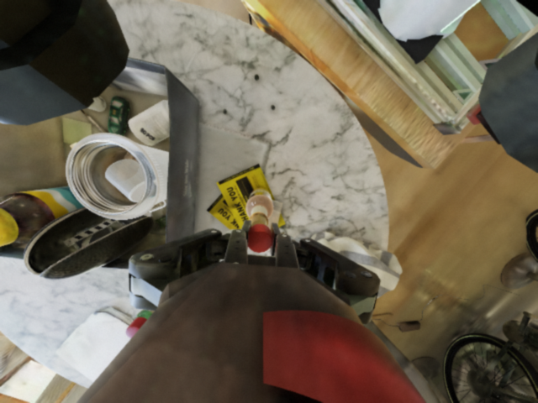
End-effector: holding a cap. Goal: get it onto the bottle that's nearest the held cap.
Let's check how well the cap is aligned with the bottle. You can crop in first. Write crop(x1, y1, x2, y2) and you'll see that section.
crop(210, 180, 310, 280)
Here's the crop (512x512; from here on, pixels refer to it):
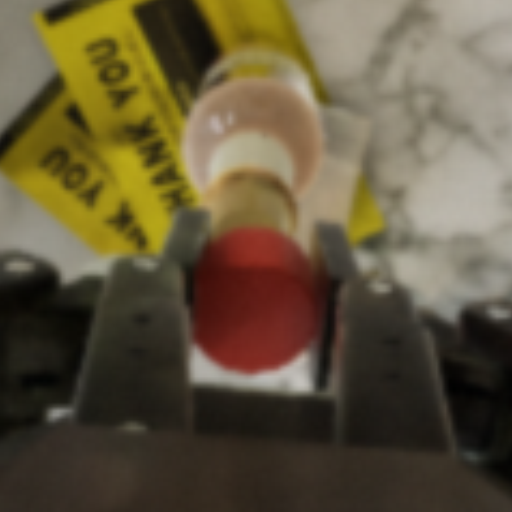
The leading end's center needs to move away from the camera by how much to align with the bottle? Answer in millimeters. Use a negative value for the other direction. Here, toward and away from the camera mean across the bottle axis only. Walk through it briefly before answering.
Leading end at (254, 278), bottle at (247, 243)
Gap along the axis ≈ 35.4 mm
Pushed straight on, it lands at (256, 216)
Its miss has a component of 27.5 px closer to the camera
Scale that way ≈ 3.9 px/mm
Offset = 27.5 / 3.9 = 7.1 mm
Final answer: 7.1
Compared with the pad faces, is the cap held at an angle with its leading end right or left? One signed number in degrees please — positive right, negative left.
-1
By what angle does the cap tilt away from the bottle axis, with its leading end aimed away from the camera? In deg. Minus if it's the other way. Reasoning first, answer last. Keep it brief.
If it were straight, the cap would be seen about 24° from end-on
It's seen about 32° from end-on
Its rear end leans 32 - 24 = 8° farther from the camera, so its leading end points closer to the camera
Final answer: -8
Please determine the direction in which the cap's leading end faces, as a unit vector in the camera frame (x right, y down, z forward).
[-0.03, -0.35, 0.93]
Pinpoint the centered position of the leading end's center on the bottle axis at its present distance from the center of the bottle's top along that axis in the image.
(243, 310)
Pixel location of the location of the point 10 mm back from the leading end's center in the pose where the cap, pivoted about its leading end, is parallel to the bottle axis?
(253, 300)
